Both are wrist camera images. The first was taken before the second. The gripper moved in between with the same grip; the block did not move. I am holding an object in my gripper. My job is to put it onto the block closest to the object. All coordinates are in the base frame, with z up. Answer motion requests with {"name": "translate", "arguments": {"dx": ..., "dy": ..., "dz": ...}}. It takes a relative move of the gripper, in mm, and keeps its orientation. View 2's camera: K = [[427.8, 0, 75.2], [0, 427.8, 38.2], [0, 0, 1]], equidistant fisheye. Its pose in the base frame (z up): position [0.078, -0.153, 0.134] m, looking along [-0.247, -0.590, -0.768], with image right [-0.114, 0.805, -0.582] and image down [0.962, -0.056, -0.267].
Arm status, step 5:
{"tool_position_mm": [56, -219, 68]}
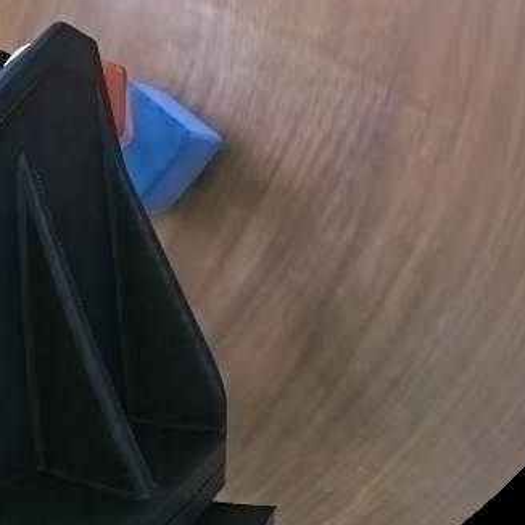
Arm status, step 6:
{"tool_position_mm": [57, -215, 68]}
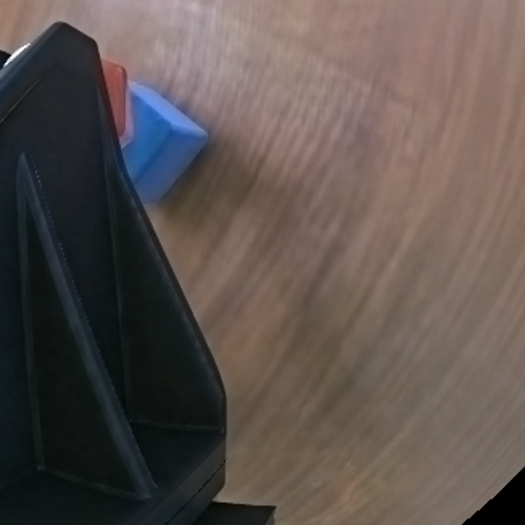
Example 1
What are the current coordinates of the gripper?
[57, -215, 68]
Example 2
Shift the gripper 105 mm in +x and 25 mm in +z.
{"name": "translate", "arguments": {"dx": 105, "dy": 0, "dz": 25}}
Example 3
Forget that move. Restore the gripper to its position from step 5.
{"name": "translate", "arguments": {"dx": -1, "dy": -4, "dz": 0}}
